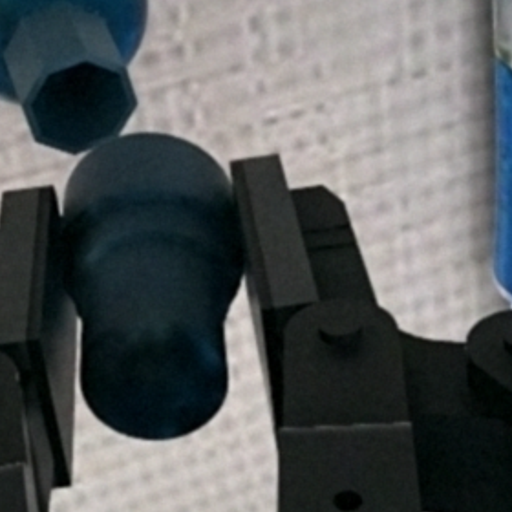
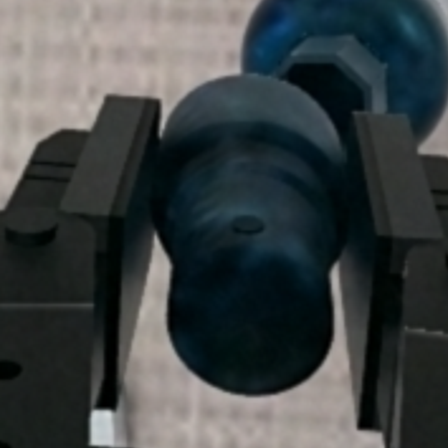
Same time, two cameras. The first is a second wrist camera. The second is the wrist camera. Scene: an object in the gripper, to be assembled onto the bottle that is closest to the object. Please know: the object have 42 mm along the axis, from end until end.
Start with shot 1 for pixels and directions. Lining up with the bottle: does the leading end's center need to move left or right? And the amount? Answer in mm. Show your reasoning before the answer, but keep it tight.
Leading end at (149, 204), bottle at (80, 105)
Gap along the axis ≈ 29.1 mm
Pushed straight on, it lands at (105, 99)
Its miss has a component of 24.8 px right
Scale that way ≈ 6.28 px/mm
Offset = 24.8 / 6.28 = 3.9 mm
=> left, 3.9 mm

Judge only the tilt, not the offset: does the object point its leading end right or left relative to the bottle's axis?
right

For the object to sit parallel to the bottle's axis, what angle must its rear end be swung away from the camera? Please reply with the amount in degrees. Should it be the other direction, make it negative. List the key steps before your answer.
Leading end at (149, 204)
30 mm back along its center line: (159, 328)
If it were straight, that would be at (208, 341)
The difference has a component of 26.7 px toward the camera
At about 5.89 px/mm, that's 26.7 / 5.89 = 4.5 mm
Its rear end leans asin(4.5 / 30) = 9° that way, so its leading end points away from the camera
=> 9

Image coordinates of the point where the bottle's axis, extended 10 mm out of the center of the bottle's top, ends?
(93, 138)

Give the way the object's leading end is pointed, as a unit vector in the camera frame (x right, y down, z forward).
[-0.04, -0.46, 0.89]

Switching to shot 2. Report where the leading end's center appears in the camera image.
(250, 157)

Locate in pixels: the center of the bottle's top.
(315, 111)

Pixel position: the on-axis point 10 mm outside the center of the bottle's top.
(304, 127)

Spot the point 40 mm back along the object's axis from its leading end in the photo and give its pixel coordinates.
(240, 313)

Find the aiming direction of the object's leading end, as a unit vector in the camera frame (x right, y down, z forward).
[0.06, -0.28, 0.96]

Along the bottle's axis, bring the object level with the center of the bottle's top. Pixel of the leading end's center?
(290, 107)

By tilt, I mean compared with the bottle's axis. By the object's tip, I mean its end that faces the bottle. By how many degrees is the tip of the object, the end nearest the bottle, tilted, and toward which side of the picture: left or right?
10° to the left
